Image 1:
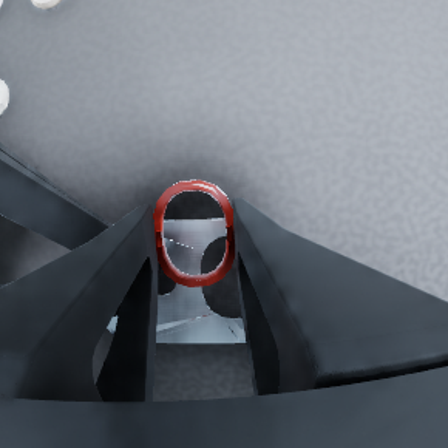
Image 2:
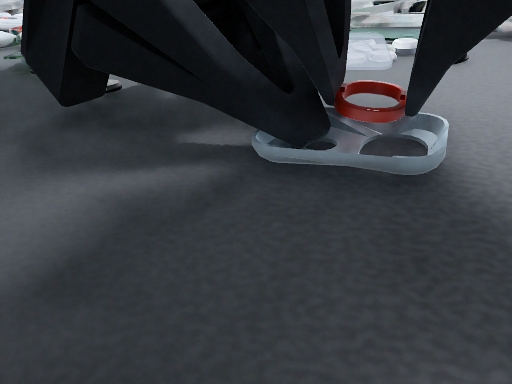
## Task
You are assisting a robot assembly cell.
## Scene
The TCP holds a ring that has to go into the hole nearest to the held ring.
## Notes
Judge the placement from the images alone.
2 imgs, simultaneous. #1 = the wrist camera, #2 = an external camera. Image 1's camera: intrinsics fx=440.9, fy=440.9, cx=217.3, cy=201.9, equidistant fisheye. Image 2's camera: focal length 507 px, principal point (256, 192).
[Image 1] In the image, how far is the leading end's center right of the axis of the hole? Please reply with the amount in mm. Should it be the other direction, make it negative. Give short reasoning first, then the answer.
Leading end at (194, 232), hole at (186, 284)
Gap along the axis ≈ 2.5 mm
Pushed straight in, it lands at (196, 231)
Its miss has a component of 9.8 px right
Scale that way ≈ 3.57 px/mm
Offset = 9.8 / 3.57 = 2.7 mm
Final answer: 2.7
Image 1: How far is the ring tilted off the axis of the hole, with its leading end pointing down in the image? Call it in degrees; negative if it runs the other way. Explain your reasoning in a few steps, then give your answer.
Leading end at (194, 232)
10 mm back along its center line: (193, 239)
If it were straight, that would be at (189, 239)
The difference has a component of 0.4 px down in the image
At about 3.99 px/mm, that's 0.4 / 3.99 = 0.1 mm
Its rear end leans asin(0.1 / 10) = 1° that way, so its leading end points up in the image
Final answer: -1
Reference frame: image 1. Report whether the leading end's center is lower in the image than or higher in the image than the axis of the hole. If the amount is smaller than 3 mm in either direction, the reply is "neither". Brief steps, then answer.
Leading end at (194, 232), hole at (186, 284)
Gap along the axis ≈ 2.5 mm
Pushed straight in, it lands at (196, 231)
Its miss has a component of 53.1 px up in the image
Scale that way ≈ 3.51 px/mm
Offset = 53.1 / 3.51 = 15.1 mm
Final answer: Higher
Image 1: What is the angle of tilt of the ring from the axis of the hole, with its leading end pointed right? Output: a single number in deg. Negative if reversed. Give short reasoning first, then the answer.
Leading end at (194, 232)
10 mm back along its center line: (193, 239)
If it were straight, that would be at (189, 239)
The difference has a component of 3.8 px right
At about 4.02 px/mm, that's 3.8 / 4.02 = 0.9 mm
Its rear end leans asin(0.9 / 10) = 5° that way, so its leading end points left
Final answer: -5
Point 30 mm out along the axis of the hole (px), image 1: (166, 321)
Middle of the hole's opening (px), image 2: (350, 130)
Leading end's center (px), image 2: (370, 106)
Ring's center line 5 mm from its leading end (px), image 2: (373, 90)
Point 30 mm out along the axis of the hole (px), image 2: (353, 22)
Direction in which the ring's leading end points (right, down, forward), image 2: [-0.03, 0.87, 0.50]
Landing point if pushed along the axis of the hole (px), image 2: (370, 114)
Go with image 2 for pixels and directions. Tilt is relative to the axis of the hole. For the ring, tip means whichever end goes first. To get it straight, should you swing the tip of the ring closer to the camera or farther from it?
closer
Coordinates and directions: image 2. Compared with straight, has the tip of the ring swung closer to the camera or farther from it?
farther
